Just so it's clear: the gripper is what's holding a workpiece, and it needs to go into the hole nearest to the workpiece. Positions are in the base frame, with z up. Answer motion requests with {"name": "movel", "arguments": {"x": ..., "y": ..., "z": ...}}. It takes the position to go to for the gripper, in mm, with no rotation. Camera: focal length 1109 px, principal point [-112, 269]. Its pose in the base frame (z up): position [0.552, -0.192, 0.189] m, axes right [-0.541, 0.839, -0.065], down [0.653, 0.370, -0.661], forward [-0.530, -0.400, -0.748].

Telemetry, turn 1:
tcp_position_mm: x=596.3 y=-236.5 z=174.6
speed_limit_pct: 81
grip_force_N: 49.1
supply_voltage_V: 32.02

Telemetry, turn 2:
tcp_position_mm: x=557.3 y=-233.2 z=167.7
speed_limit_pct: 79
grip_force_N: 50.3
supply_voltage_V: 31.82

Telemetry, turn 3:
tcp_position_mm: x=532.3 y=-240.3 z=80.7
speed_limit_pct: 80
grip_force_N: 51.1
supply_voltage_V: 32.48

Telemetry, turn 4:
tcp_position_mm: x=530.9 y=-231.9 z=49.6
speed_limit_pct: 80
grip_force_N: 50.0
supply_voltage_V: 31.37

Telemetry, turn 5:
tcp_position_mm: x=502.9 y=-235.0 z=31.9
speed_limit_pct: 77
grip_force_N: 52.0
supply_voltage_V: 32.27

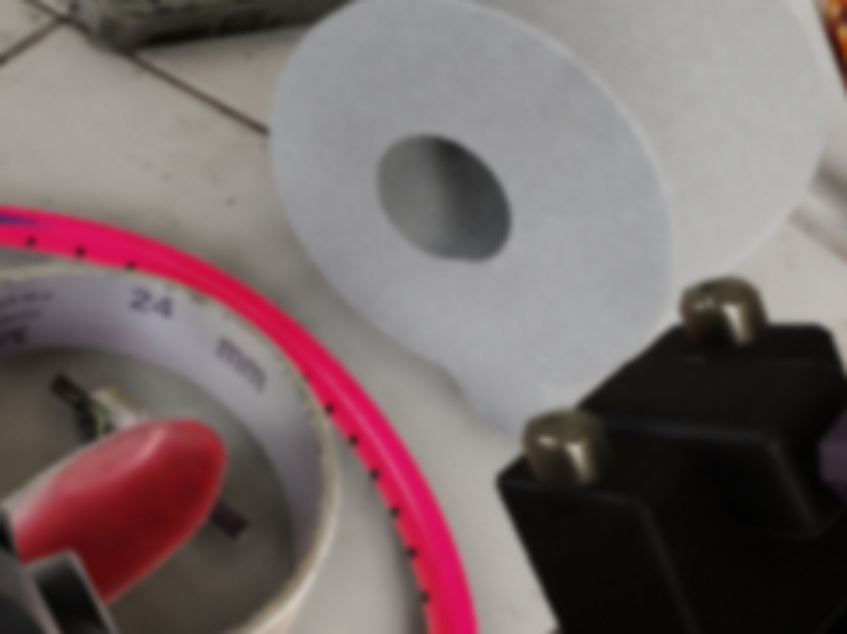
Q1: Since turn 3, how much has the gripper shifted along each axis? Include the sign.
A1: x=-29.4 y=5.3 z=-48.8
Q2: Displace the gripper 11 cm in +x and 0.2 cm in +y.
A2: {"name": "movel", "arguments": {"x": 612.9, "y": -233.0, "z": 31.9}}
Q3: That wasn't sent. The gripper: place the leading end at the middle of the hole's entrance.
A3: {"name": "movel", "arguments": {"x": 440.1, "y": -219.1, "z": 37.3}}
